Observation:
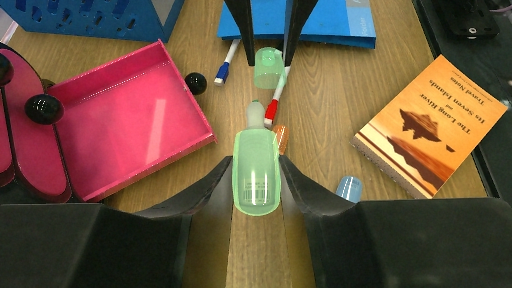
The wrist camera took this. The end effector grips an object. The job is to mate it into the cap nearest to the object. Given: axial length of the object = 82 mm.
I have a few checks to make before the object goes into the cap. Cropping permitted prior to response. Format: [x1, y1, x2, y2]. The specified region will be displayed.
[200, 50, 300, 150]
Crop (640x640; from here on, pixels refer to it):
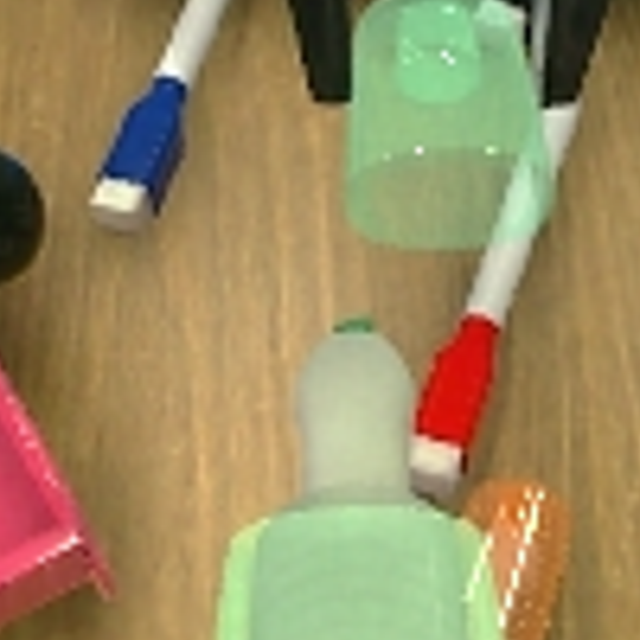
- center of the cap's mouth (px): [449, 201]
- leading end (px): [354, 318]
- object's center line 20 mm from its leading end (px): [355, 453]
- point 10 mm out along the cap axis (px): [453, 258]
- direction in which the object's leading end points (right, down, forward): [-0.01, -0.79, 0.61]
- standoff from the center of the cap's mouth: 21.3 mm
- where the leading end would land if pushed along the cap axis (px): [351, 192]
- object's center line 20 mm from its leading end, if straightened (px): [357, 455]

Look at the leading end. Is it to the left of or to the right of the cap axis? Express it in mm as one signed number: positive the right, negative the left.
-11.5

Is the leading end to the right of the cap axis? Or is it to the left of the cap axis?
left

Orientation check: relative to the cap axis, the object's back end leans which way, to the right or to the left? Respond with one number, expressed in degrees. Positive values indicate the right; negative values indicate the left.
0
